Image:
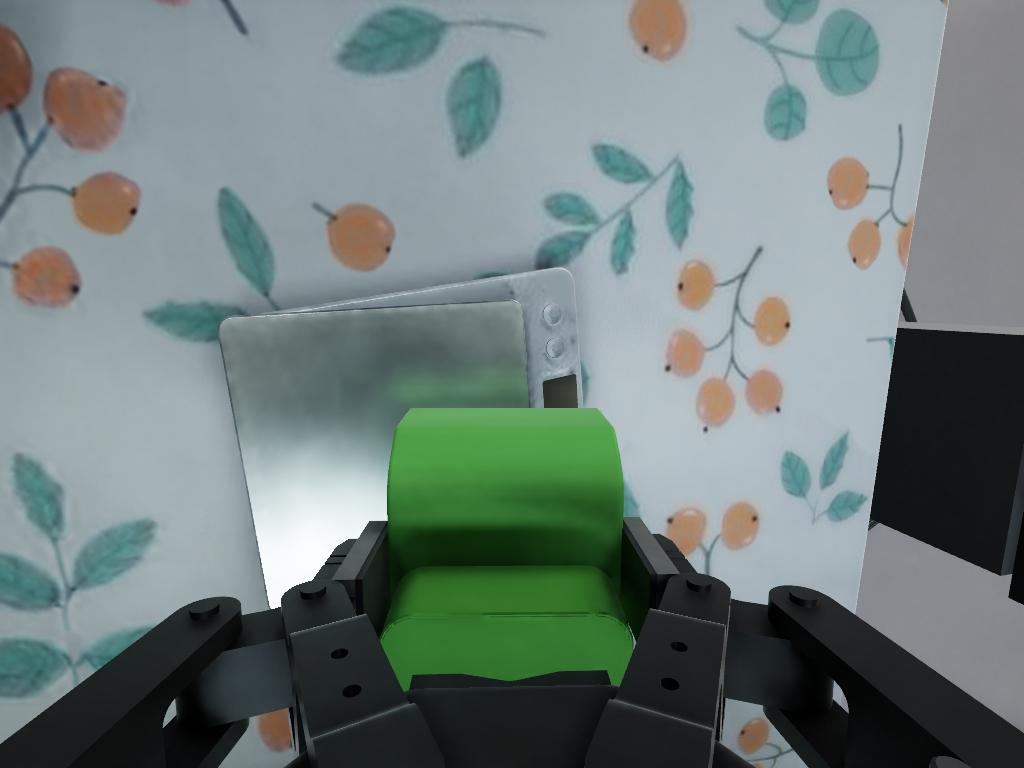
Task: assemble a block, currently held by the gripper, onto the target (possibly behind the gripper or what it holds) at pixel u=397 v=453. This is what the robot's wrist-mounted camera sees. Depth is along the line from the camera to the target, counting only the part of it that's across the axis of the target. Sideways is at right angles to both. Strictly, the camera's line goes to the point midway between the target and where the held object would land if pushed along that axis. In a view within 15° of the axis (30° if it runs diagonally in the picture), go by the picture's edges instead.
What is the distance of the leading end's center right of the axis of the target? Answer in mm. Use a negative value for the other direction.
25.2

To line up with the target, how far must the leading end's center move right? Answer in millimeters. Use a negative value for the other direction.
-25.2

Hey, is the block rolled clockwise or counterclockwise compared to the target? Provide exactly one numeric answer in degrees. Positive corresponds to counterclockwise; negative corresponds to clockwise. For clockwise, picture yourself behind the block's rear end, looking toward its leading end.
-4.8

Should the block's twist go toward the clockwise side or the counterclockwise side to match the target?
counterclockwise

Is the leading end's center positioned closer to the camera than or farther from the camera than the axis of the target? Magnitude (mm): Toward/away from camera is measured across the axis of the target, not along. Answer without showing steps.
26.6 mm farther

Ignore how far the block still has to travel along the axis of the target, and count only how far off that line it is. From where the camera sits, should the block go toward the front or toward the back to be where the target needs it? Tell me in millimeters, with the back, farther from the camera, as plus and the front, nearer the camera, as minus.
-26.6 mm

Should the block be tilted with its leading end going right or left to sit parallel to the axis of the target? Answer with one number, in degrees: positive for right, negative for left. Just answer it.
-13.3

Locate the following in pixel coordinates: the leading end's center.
x=504, y=498

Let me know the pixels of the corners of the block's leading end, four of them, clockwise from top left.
x=408, y=407, x=599, y=407, x=593, y=583, x=414, y=584

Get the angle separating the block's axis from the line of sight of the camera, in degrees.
22.4

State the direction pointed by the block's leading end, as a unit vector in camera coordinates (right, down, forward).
[-0.02, -0.18, 0.98]

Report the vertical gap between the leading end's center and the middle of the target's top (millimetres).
14.5

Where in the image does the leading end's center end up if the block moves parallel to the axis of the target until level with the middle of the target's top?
x=494, y=484
